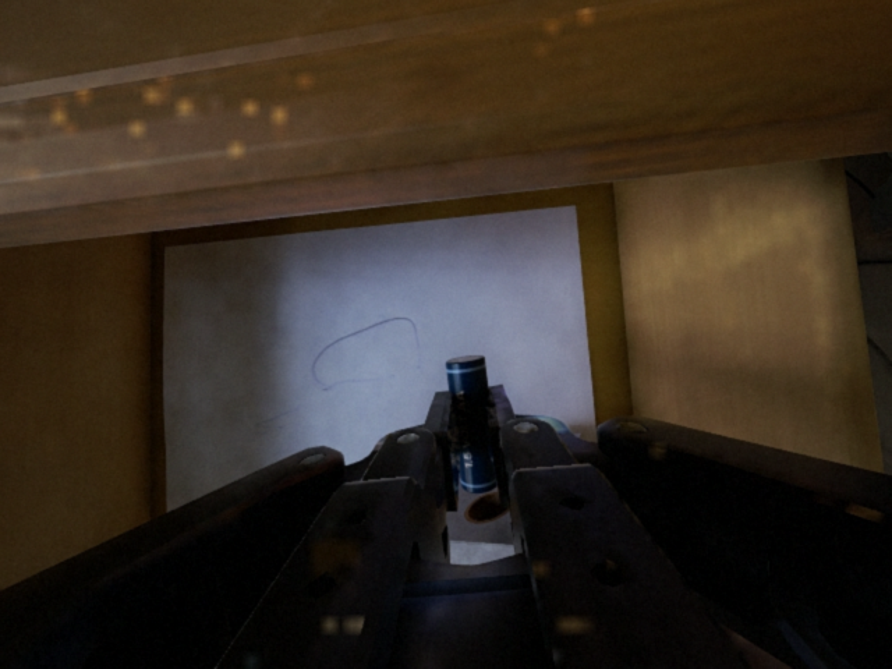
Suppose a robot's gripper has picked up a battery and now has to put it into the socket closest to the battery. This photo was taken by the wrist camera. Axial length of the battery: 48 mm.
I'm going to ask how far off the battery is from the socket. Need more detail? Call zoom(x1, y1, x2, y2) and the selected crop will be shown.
zoom(350, 350, 560, 560)
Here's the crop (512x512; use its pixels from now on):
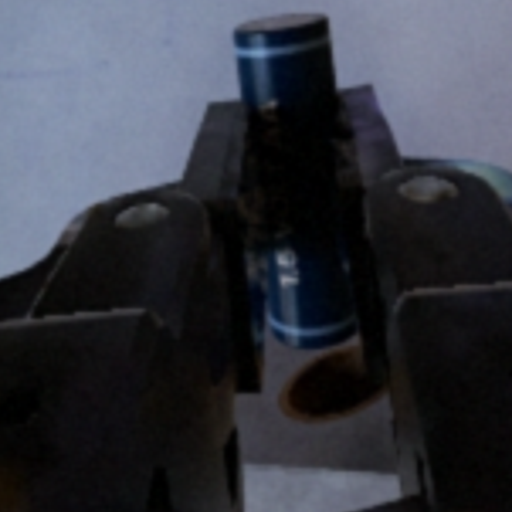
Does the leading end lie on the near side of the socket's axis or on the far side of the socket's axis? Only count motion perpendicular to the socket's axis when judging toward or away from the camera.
near side
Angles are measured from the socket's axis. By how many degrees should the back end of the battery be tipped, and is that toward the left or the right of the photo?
11.8°, toward the left.
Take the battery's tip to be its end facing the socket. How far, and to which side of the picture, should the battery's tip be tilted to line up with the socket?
11.8° to the right
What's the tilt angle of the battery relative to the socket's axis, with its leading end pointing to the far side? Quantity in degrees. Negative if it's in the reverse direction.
+10.5
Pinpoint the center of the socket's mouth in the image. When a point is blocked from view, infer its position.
[339, 379]
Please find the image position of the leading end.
[316, 329]
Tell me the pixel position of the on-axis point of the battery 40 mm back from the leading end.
[283, 73]
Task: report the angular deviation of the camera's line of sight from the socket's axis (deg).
64.6°
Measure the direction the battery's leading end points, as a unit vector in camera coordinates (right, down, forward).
[0.13, 0.99, 0.08]
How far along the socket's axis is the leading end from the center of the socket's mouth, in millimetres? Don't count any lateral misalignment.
9 mm
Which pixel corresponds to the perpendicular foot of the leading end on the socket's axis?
[318, 321]
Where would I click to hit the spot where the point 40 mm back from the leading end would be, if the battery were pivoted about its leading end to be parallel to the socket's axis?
[226, 80]
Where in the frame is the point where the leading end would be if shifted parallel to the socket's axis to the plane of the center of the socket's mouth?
[337, 388]
